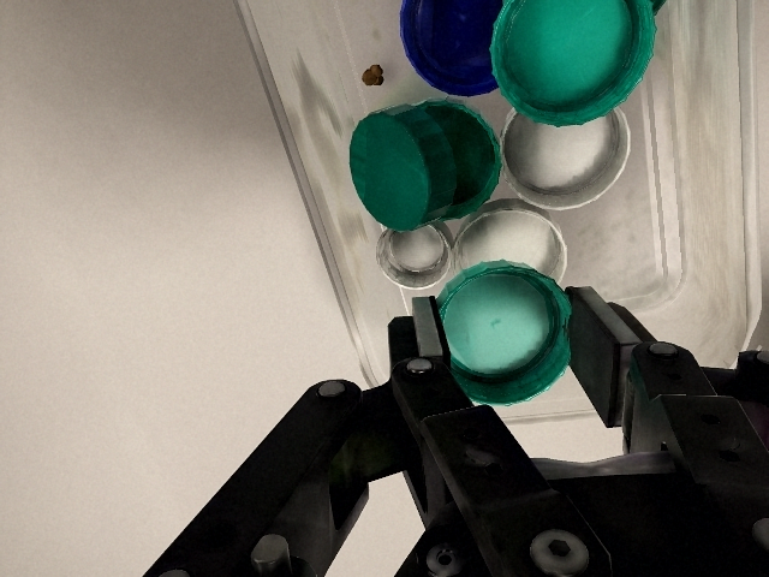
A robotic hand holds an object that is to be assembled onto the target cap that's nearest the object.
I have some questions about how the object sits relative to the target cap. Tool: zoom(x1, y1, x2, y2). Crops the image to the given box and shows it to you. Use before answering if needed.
zoom(350, 110, 660, 420)
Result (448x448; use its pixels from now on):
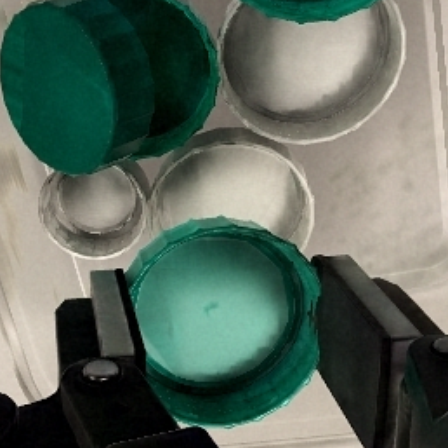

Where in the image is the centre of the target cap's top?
(229, 218)

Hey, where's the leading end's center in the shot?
(211, 309)

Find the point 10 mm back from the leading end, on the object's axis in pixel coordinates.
(221, 327)

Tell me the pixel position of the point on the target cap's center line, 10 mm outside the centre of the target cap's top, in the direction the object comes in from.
(229, 236)

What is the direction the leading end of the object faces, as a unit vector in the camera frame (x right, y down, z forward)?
[-0.01, -0.28, 0.96]

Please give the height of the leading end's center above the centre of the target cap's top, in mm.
39.7

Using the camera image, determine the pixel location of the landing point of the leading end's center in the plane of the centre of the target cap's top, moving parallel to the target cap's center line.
(213, 226)

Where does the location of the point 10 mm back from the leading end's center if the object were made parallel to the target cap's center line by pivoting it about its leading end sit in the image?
(210, 336)

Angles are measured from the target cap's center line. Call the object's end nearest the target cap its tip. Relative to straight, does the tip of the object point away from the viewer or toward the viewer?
away

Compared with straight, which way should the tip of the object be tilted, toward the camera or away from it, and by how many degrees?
Toward the camera, 11°

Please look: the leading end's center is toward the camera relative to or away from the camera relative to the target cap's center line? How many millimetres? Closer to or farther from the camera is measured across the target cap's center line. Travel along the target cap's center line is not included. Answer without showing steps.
2.0 mm away

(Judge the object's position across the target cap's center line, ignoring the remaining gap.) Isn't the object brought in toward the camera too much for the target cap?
No

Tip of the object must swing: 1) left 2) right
2

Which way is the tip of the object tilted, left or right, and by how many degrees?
Left, 12 degrees
